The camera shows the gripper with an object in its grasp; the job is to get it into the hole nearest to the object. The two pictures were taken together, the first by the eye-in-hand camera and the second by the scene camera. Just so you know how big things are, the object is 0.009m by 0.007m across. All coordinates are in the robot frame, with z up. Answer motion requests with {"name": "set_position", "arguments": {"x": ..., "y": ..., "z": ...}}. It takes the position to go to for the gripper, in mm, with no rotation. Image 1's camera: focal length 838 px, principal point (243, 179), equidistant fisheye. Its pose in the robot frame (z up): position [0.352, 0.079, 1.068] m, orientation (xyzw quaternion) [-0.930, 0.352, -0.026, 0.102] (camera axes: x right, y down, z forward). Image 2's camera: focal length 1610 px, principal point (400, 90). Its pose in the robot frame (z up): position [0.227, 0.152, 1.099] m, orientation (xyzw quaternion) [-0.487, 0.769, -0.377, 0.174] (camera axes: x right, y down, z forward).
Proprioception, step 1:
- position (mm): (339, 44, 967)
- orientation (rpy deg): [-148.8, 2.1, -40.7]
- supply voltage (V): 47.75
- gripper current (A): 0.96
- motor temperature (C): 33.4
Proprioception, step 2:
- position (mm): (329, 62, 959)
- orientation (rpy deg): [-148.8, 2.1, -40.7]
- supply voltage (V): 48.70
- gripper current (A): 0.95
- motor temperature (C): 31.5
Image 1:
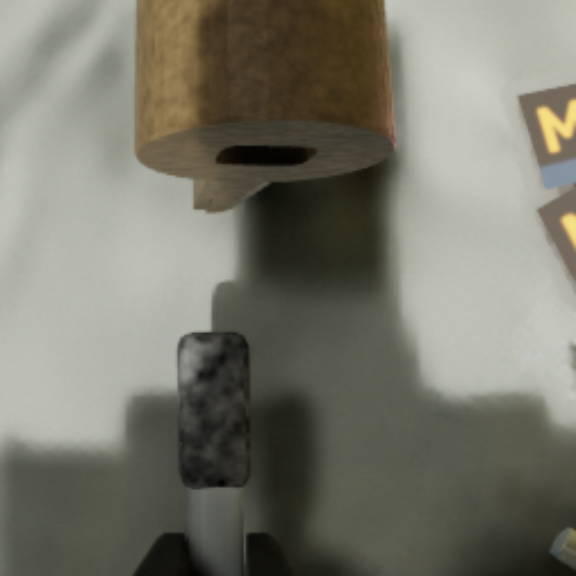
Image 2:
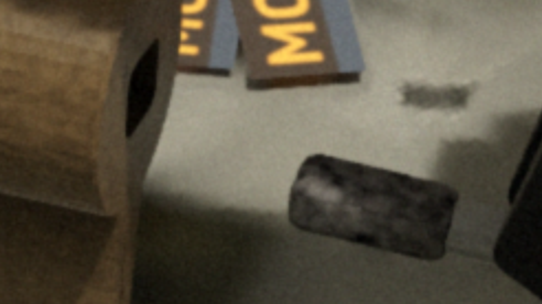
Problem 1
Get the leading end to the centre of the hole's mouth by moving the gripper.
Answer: {"name": "set_position", "arguments": {"x": 349, "y": 74, "z": 963}}

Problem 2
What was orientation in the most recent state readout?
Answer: [-148.8, 2.1, -40.7]
